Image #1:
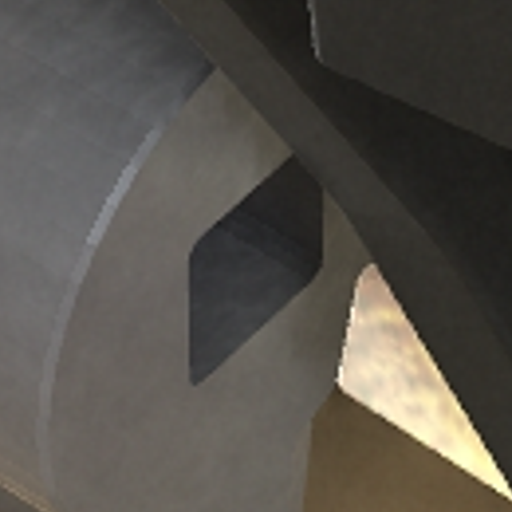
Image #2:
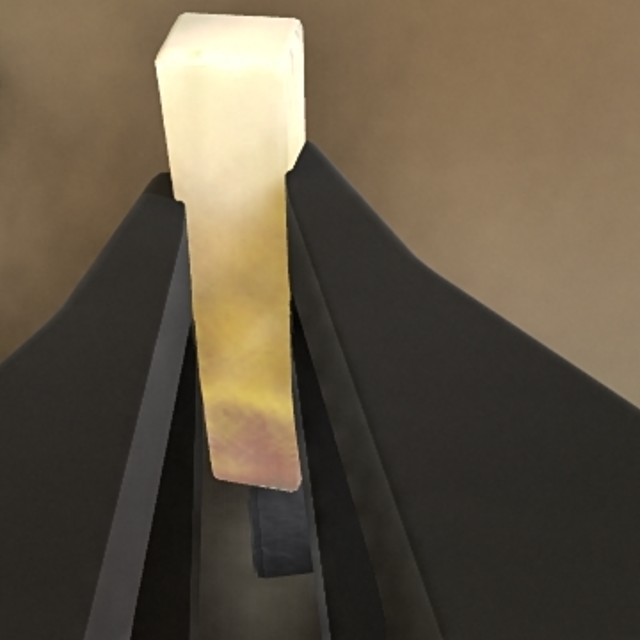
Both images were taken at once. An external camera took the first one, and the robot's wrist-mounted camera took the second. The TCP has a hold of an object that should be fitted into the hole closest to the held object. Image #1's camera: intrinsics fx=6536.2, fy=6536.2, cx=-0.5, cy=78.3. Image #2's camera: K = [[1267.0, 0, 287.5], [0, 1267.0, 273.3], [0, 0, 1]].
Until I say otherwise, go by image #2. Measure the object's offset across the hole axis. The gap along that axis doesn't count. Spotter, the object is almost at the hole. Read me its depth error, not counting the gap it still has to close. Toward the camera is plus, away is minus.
-2.9 mm

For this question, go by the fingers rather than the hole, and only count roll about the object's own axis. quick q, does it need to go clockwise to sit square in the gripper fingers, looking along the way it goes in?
no

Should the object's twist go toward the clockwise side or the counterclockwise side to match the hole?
counterclockwise

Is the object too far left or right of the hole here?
left

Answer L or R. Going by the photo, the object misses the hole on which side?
L

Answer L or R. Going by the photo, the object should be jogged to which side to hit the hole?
R
